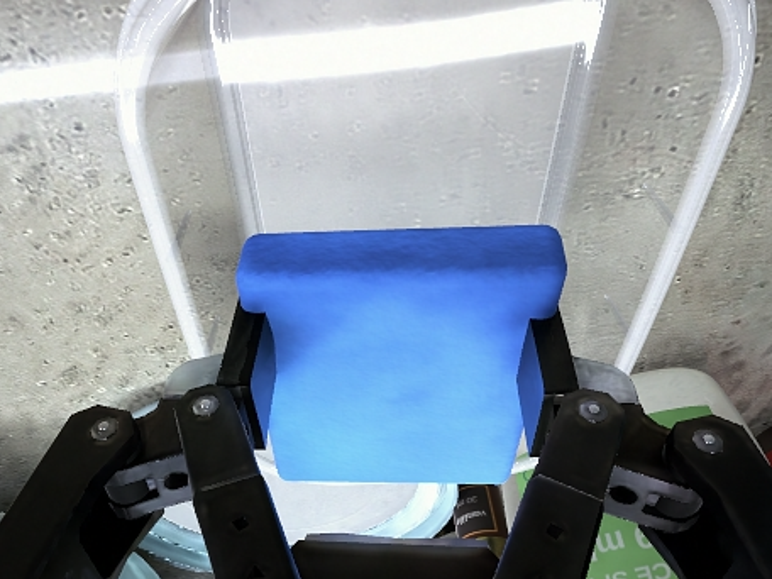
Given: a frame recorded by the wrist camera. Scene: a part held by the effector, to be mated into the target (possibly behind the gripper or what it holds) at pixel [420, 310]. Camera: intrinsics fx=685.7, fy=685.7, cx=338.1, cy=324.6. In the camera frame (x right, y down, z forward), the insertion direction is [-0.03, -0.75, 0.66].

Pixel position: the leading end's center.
[394, 350]
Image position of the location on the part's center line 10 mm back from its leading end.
[392, 379]
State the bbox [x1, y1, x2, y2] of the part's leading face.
[245, 216, 554, 447]
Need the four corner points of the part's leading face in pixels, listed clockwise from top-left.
[245, 216], [554, 221], [500, 447], [286, 437]
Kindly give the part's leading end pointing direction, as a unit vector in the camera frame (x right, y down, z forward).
[0.08, -0.74, 0.67]
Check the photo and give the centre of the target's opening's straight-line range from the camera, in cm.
18.2 cm
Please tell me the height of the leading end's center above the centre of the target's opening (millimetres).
5.1
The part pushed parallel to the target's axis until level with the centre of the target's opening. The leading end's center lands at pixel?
[392, 336]
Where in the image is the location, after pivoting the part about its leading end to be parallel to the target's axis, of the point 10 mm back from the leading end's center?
[397, 380]
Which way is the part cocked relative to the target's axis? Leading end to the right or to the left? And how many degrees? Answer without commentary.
6° right
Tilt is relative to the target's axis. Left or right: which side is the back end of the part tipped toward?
Left
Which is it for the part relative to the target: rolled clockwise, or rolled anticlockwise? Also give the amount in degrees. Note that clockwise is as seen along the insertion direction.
0°
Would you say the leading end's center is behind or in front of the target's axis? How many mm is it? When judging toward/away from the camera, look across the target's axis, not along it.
9.0 mm behind
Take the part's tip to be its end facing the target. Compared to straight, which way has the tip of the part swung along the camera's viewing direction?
Away from the camera
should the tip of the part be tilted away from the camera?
no
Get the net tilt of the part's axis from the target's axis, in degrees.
6
